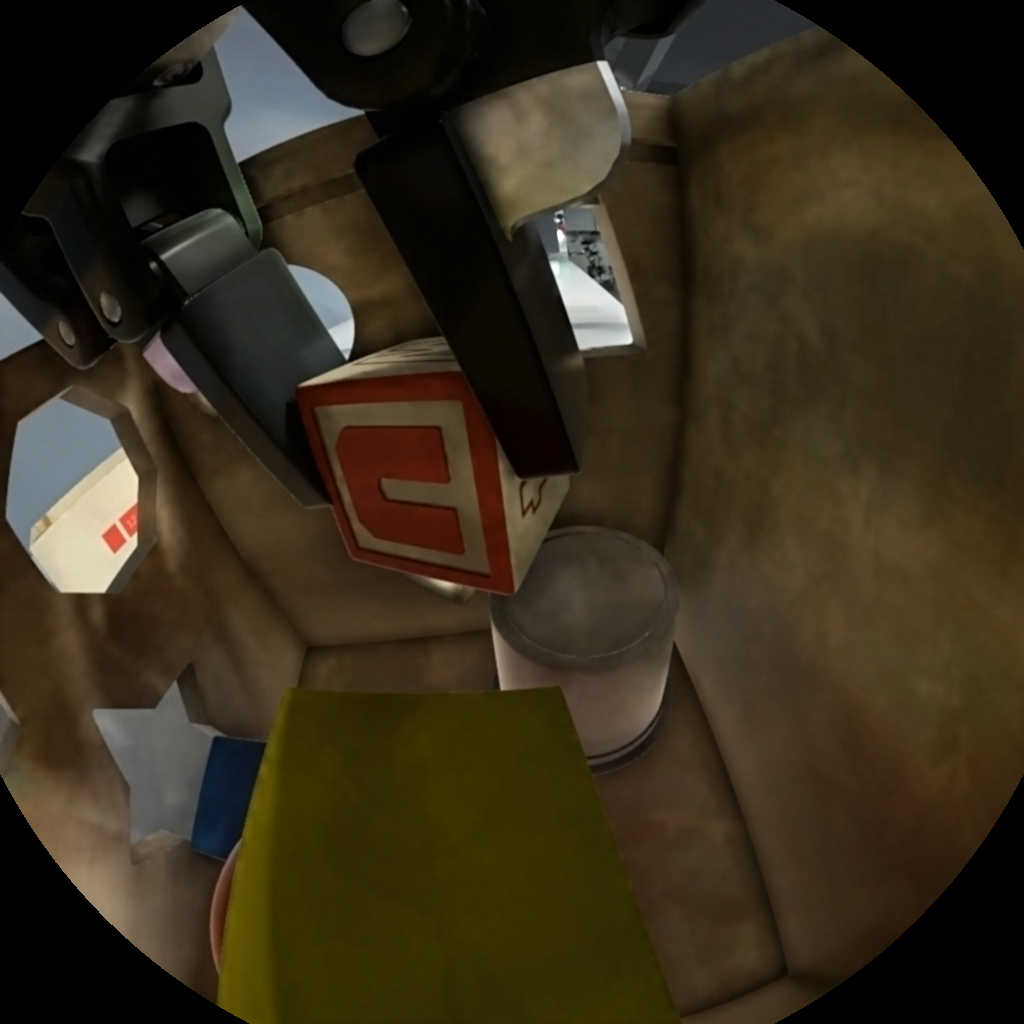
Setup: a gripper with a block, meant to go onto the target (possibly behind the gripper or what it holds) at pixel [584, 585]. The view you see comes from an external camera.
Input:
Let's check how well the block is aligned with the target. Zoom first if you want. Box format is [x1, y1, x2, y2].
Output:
[100, 300, 730, 930]
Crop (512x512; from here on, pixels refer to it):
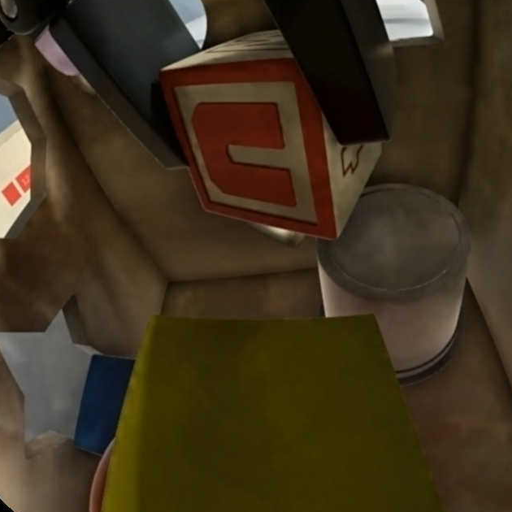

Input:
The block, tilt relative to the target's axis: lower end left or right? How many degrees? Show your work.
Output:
Lower end at (297, 181)
20 mm back along its center line: (280, 92)
If it were straight, that would be at (276, 95)
The difference has a component of 3.0 px right
At about 5.38 px/mm, that's 3.0 / 5.38 = 0.6 mm
Its top leans asin(0.6 / 20) = 2° that way, so its lower end points left
So: Left, 2°

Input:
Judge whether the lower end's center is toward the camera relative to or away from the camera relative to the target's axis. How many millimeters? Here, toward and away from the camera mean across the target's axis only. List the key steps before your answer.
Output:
Lower end at (297, 181), target at (393, 232)
Gap along the axis ≈ 15.6 mm
Pushed straight on, it lands at (309, 230)
Its miss has a component of 13.0 px away from the camera
Scale that way ≈ 3.09 px/mm
Offset = 13.0 / 3.09 = 4.2 mm
So: Away, 4.2 mm

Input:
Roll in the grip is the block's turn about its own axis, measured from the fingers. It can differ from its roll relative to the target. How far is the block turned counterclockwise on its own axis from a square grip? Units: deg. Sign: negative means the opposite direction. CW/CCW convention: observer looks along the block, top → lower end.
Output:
-5

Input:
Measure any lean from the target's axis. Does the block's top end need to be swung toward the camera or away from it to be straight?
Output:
The top end needs to be swung toward the camera.

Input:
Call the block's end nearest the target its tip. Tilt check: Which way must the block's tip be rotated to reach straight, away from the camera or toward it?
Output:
The tip must be rotated 5° away from the camera.
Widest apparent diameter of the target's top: 157 px
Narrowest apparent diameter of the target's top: 119 px
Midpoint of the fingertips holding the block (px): (275, 119)
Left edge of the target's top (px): (314, 242)
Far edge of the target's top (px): (380, 182)
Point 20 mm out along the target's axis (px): (393, 163)
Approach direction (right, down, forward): [0.12, 0.79, 0.60]
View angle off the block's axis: 57°
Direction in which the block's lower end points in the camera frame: [0.10, 0.84, 0.54]
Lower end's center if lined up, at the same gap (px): (393, 180)
